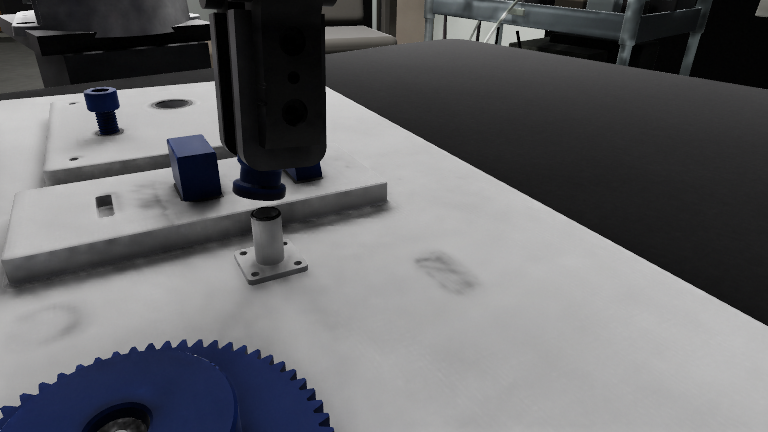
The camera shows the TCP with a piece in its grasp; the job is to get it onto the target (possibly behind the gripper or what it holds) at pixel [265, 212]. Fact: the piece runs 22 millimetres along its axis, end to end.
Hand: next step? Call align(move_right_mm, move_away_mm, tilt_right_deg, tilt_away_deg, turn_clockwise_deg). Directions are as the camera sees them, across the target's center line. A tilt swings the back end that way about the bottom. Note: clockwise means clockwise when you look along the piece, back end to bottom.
align(1.3, -2.7, -11, -11, 0)
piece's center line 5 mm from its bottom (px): (260, 177)
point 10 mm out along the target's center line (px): (262, 179)
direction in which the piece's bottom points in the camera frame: [-0.15, 0.96, 0.24]
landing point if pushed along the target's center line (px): (260, 208)
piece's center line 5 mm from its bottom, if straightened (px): (257, 178)
